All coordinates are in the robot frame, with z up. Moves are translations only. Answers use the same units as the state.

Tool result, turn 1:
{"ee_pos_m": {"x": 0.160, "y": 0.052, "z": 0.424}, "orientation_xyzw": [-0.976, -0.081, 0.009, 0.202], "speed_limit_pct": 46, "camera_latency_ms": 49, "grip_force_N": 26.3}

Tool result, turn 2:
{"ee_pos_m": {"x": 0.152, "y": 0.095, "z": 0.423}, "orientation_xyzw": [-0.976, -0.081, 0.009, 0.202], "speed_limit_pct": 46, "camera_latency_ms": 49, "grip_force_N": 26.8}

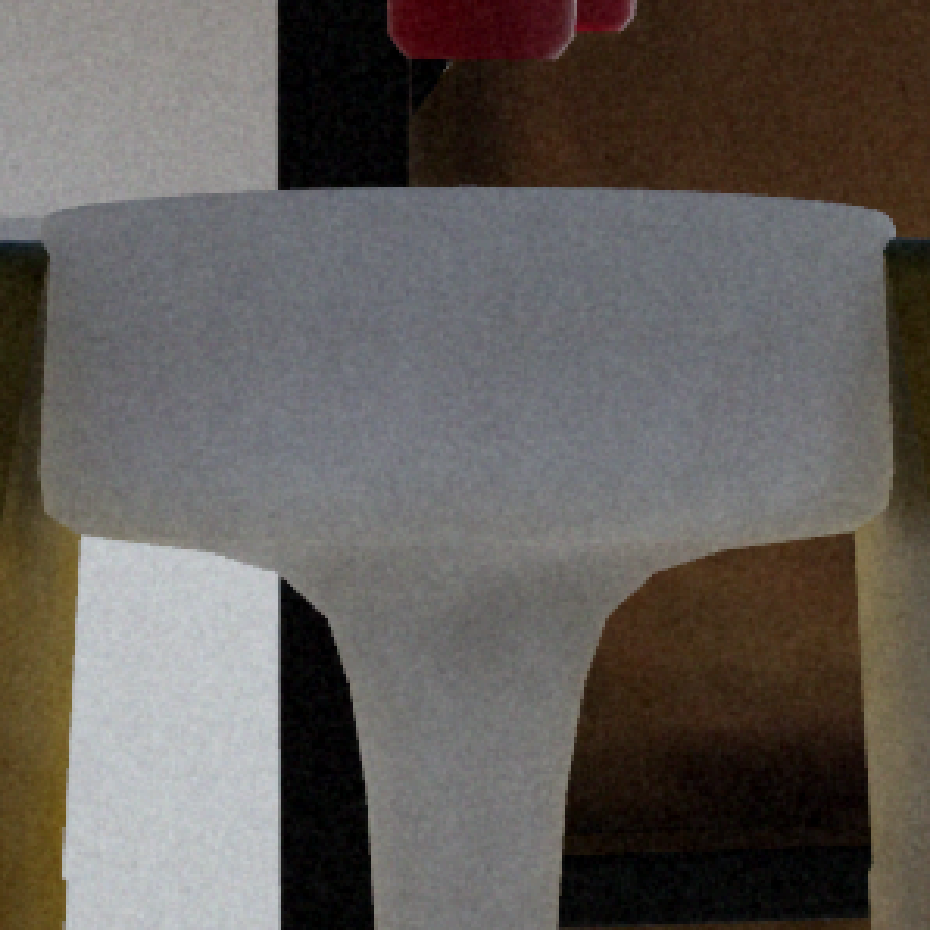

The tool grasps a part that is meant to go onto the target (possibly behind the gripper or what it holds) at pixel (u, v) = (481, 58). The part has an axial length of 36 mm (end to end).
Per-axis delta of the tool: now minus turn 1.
{"x": -0.008, "y": 0.043, "z": -0.001}
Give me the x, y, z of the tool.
{"x": 0.152, "y": 0.095, "z": 0.423}
